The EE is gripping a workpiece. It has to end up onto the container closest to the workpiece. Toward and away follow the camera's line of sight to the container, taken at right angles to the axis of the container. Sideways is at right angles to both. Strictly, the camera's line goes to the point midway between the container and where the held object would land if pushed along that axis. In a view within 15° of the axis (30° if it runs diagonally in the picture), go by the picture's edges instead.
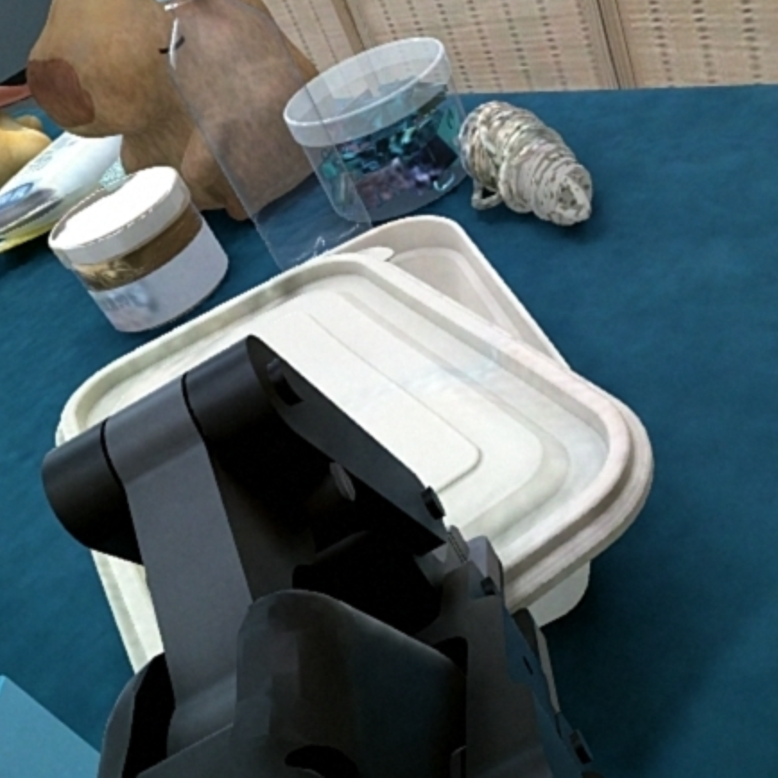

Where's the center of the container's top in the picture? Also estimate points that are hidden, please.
(335, 390)

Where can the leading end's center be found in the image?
(314, 431)

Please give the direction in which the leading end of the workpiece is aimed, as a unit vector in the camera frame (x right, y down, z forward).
[0.27, 0.80, 0.54]

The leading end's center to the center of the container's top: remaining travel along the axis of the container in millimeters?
10 mm

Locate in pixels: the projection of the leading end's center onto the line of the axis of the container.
(323, 368)

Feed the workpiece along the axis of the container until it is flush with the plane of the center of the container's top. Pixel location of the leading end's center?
(328, 453)

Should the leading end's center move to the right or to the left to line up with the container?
right

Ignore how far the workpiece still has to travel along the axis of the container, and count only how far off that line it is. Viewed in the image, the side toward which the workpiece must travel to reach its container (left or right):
Right

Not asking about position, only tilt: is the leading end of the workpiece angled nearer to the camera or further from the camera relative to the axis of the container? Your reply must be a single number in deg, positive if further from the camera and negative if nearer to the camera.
-1

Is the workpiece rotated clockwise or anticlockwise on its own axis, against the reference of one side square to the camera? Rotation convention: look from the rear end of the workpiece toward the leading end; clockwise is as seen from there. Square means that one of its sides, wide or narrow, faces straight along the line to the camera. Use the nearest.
anticlockwise

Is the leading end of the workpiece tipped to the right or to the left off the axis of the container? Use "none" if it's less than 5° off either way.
left

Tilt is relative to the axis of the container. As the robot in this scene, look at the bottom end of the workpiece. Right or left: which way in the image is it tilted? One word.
left

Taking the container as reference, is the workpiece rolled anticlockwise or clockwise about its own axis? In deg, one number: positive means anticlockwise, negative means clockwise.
+15

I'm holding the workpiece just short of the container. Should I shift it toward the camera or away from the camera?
I should shift it away from the camera.
